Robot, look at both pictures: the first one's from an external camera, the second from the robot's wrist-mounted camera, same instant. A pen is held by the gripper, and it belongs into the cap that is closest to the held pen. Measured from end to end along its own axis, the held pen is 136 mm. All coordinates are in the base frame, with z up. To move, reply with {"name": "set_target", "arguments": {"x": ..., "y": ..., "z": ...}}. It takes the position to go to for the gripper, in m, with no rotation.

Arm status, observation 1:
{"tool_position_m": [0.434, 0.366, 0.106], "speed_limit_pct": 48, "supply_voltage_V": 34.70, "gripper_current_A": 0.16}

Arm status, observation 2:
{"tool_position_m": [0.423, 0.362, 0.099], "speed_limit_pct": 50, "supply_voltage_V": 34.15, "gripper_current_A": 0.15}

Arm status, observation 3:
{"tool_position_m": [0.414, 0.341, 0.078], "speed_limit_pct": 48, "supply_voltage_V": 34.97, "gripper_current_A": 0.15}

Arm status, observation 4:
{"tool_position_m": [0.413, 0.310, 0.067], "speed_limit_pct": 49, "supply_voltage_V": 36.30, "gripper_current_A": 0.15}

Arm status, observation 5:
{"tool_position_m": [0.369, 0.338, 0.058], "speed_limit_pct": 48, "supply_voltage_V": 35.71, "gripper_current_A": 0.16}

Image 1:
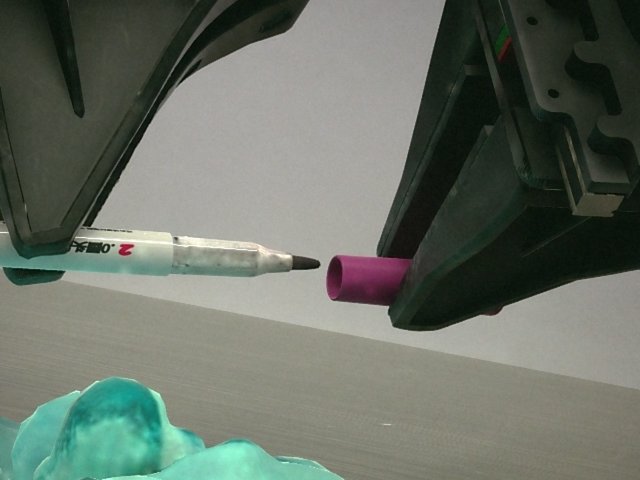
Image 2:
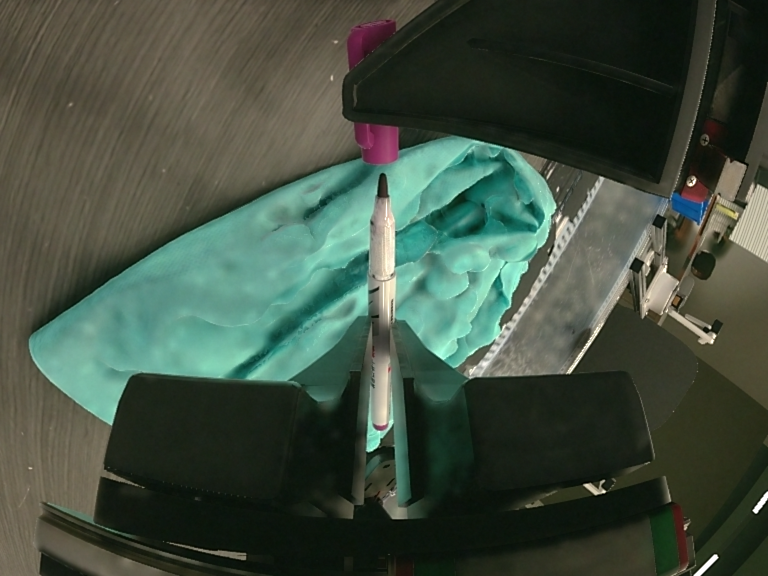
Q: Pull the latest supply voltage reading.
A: 35.71 V
